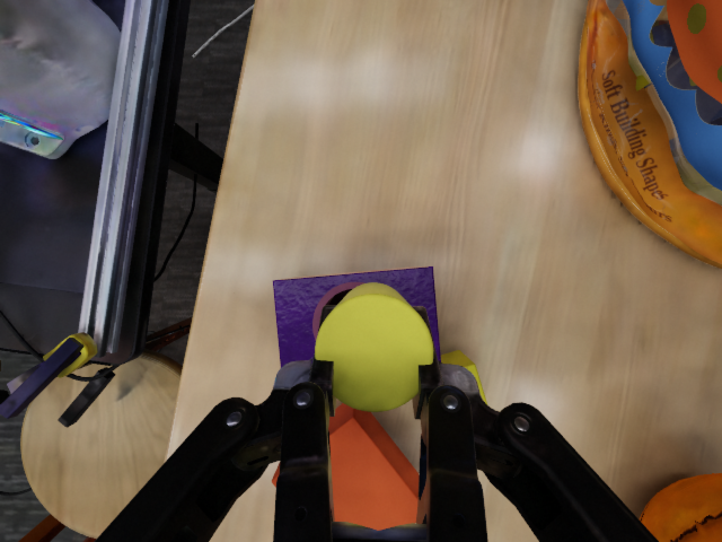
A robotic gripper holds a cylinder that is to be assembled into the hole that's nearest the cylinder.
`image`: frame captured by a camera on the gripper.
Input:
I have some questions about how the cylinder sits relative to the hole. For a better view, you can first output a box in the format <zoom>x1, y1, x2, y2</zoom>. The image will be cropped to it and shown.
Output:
<zoom>260, 220, 460, 420</zoom>
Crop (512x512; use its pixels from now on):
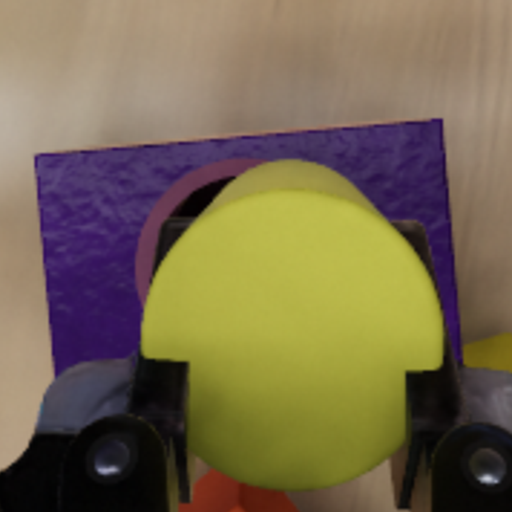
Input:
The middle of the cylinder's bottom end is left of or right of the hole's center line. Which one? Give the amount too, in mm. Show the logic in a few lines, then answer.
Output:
Leading end at [290, 250], hole at [245, 269]
Gap along the axis ≈ 0.5 mm
Pushed straight in, it lands at [290, 250]
Its miss has a component of 45.0 px right
Scale that way ≈ 4.55 px/mm
Offset = 45.0 / 4.55 = 9.9 mm
=> 9.9 mm right
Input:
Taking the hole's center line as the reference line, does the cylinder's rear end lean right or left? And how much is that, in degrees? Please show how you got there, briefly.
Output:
Leading end at [290, 250]
50 mm back along its center line: [292, 299]
If it were straight, that would be at [296, 300]
The difference has a component of 4.1 px left
At about 6.25 px/mm, that's 4.1 / 6.25 = 0.7 mm
Its rear end leans asin(0.7 / 50) = 1° that way, so its leading end points right
=> 1 degree left
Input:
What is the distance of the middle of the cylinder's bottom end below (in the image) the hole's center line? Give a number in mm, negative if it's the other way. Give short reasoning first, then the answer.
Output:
Leading end at [290, 250], hole at [245, 269]
Gap along the axis ≈ 0.5 mm
Pushed straight in, it lands at [290, 250]
Its miss has a component of 19.1 px up in the image
Scale that way ≈ 4.56 px/mm
Offset = 19.1 / 4.56 = 4.2 mm
=> -4.2
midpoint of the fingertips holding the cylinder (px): [290, 254]
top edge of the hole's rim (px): [245, 175]
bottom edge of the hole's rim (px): [245, 362]
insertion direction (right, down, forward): [0.02, -0.02, 1.00]
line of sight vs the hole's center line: 10 degrees
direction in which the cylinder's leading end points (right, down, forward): [0.03, -0.01, 1.00]
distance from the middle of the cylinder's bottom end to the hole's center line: 10.7 mm
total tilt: 1 degree
